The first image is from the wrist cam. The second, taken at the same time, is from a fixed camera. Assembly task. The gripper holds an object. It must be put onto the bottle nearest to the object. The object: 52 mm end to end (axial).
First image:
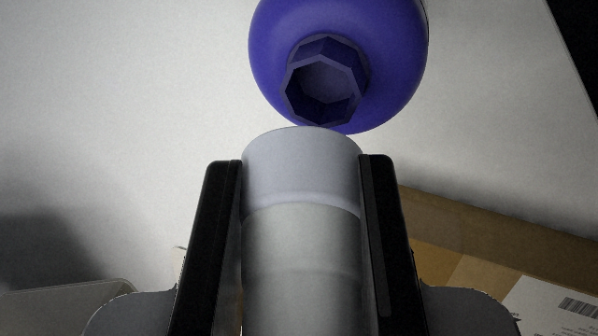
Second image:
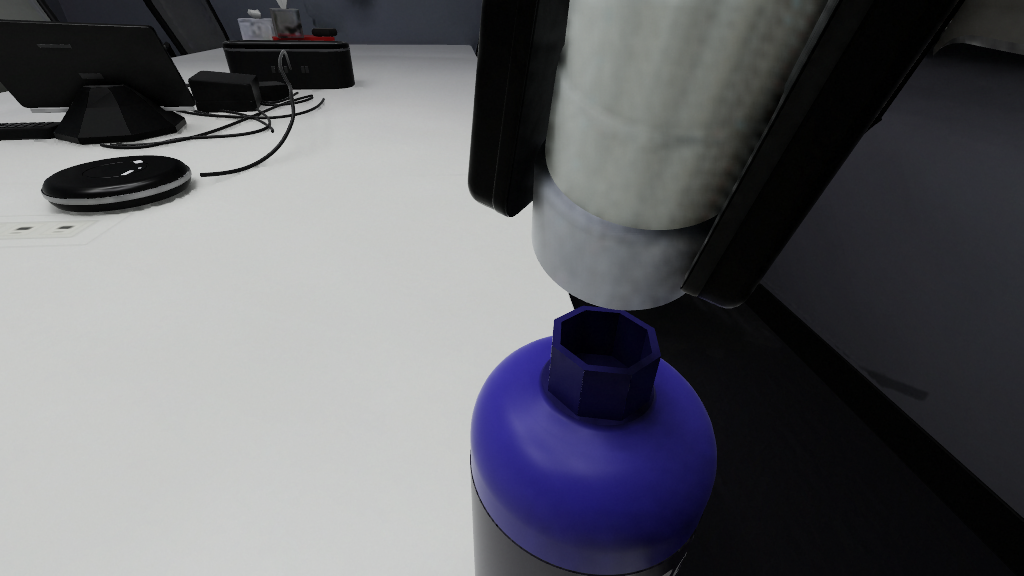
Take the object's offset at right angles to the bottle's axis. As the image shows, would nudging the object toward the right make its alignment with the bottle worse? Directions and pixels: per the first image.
Yes
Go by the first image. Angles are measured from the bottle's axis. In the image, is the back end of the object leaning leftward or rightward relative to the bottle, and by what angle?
Rightward, 17°
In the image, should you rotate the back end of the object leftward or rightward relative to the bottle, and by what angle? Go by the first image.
Leftward, 17°
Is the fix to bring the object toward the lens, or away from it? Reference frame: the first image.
Toward the lens, 4 mm.
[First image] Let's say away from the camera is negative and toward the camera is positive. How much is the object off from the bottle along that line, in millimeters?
-4 mm
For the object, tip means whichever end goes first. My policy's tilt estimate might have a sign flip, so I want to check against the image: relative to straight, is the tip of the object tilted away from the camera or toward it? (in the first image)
The tip is tilted toward the camera.
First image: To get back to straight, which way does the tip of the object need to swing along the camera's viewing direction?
Away from the camera
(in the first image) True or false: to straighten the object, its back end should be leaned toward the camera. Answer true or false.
true
